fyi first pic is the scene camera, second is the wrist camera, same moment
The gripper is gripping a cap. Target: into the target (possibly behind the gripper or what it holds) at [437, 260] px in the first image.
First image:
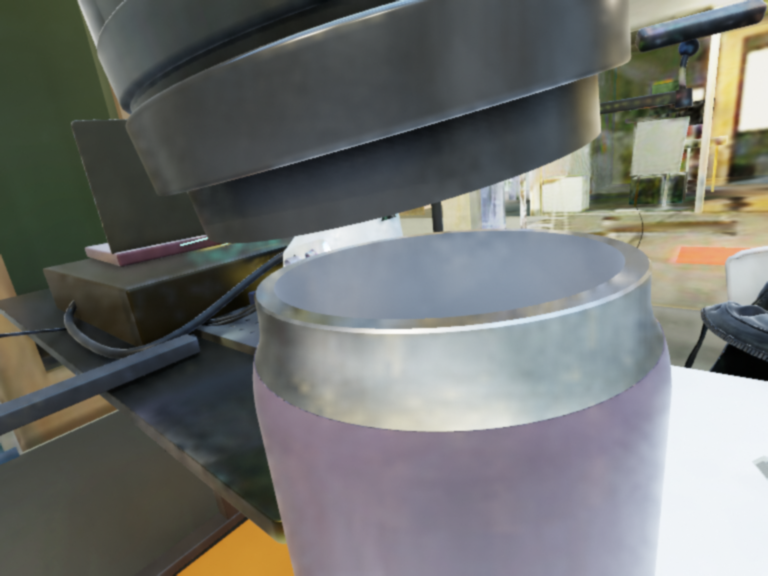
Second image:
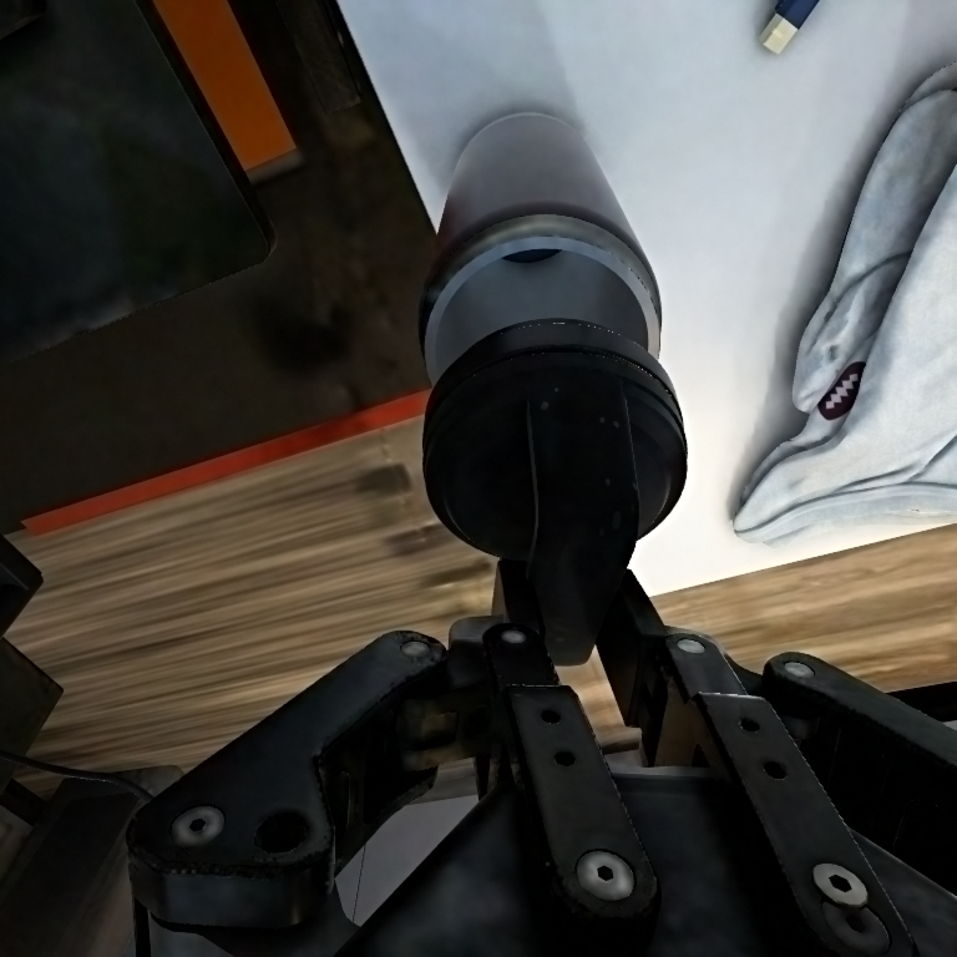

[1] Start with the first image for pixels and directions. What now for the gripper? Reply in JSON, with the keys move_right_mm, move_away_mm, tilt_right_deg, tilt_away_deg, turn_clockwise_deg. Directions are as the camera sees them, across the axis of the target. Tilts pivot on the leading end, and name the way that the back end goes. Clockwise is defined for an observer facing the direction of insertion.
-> {"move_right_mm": 7.5, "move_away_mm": 7.4, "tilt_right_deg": 8, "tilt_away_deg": 7, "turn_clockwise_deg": 0}
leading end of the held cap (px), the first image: (392, 174)
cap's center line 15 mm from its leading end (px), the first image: (371, 89)
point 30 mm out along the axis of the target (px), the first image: (426, 111)
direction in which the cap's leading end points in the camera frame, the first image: [0.26, 0.89, 0.37]
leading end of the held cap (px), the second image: (548, 411)
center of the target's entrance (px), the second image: (540, 355)
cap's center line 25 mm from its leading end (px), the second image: (553, 468)
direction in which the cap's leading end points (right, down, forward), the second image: [0.01, -0.73, 0.68]
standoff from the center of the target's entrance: 19.0 mm
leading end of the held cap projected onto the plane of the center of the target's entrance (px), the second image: (545, 383)
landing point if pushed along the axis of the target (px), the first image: (402, 271)
